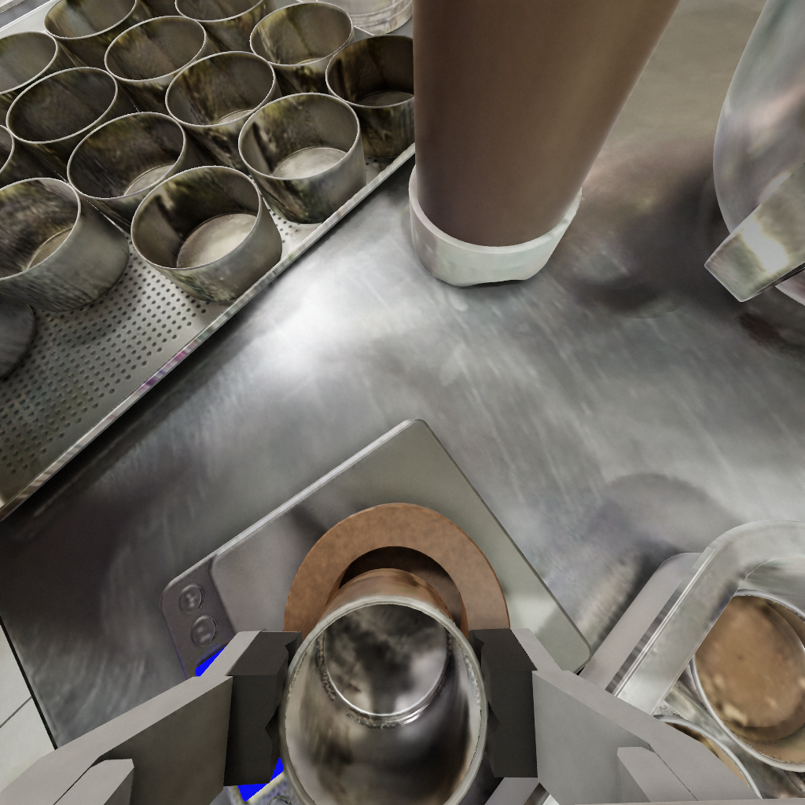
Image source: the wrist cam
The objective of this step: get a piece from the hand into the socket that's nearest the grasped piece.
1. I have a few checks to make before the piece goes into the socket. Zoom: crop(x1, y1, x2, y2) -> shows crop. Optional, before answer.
crop(200, 495, 510, 805)
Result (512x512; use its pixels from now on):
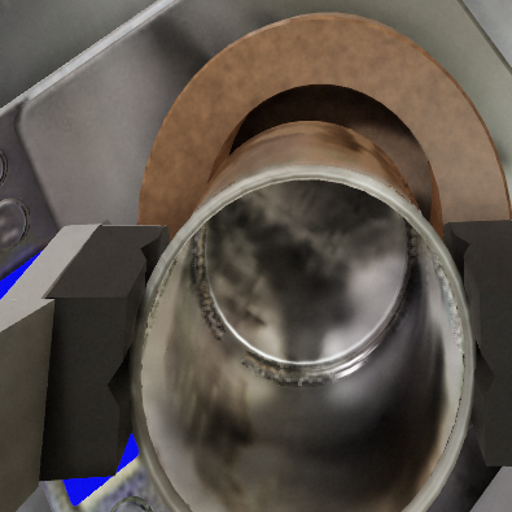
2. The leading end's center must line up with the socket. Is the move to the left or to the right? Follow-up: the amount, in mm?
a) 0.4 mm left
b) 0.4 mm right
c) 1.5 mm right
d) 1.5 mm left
c
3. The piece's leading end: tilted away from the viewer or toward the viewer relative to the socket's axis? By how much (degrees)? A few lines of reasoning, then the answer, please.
Leading end at (307, 241)
20 mm back along its center line: (304, 335)
If it were straight, that would be at (290, 315)
The difference has a component of 15.2 px away from the viewer
At about 9.38 px/mm, that's 15.2 / 9.38 = 1.6 mm
Its tail end leans asin(1.6 / 20) = 5° that way, so its leading end points toward the viewer
Answer: 5° toward
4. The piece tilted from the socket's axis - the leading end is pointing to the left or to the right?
Left
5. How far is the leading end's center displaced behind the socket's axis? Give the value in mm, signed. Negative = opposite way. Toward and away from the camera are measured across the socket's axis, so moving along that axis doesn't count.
2.8
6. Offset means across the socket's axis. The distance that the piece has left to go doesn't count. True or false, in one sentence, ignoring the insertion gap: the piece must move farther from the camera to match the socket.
False, it must not move farther from the camera.
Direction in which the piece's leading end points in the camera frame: [-0.04, 0.18, 0.98]
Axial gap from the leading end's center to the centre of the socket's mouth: 3.4 mm
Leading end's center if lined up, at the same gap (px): (319, 225)
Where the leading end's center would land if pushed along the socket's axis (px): (309, 232)
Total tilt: 8°
